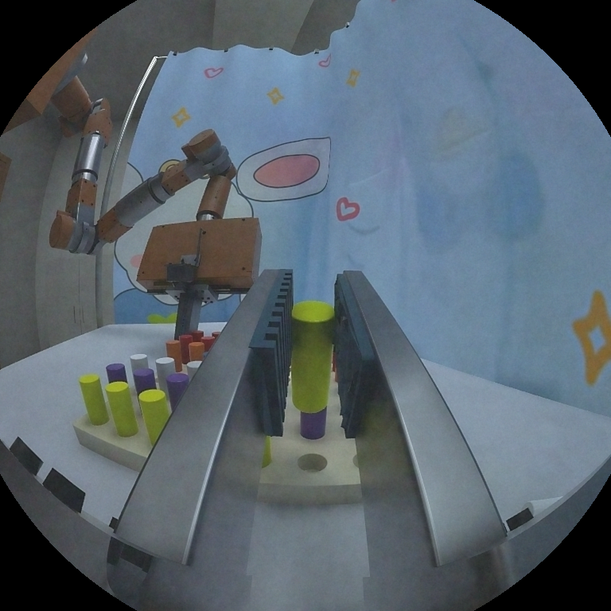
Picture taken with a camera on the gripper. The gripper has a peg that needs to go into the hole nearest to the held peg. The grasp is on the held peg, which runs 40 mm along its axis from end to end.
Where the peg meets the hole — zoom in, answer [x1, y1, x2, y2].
[200, 280, 480, 560]
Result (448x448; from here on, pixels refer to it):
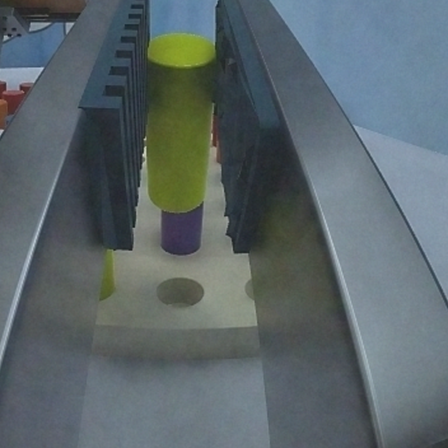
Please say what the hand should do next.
Tilt the peg's top 21° farther from the camera, pivoting on its leading end. Shift the peg 1.8 mm right and 3.0 mm farther from the camera. Then guide it straight in.
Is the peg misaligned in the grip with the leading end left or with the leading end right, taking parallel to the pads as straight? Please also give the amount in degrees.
0°
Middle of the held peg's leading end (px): (176, 191)
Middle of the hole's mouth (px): (180, 291)
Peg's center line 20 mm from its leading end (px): (178, 131)
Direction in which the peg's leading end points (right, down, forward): [-0.01, 0.90, 0.44]
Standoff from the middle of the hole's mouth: 36.6 mm
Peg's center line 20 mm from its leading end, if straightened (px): (178, 116)
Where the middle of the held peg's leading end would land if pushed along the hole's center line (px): (173, 297)
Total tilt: 21°
